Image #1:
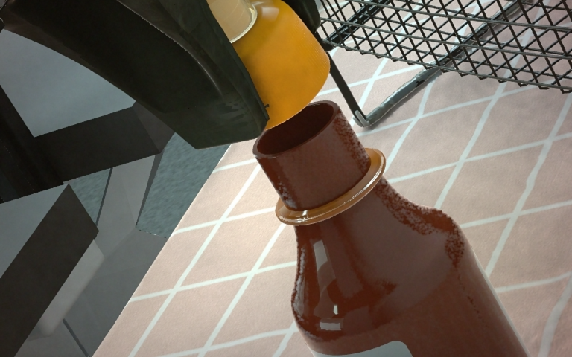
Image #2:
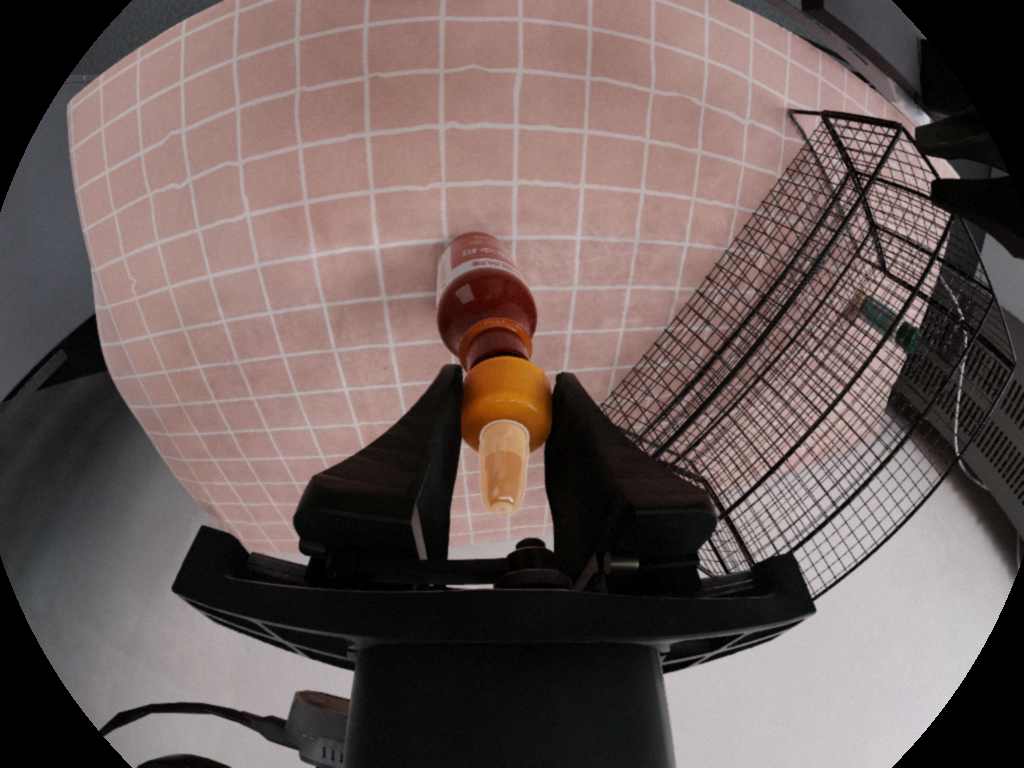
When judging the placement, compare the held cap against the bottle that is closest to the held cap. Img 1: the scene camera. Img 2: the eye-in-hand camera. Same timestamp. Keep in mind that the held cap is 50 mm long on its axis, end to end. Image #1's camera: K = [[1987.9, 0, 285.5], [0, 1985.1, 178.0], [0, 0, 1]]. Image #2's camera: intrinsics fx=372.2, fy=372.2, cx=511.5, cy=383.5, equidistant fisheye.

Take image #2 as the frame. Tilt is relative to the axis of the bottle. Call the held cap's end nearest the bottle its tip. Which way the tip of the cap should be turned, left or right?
It should be turned to the left.
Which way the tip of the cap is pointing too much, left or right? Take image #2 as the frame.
It points too much to the right.
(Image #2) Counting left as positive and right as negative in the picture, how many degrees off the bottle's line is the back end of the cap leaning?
9°
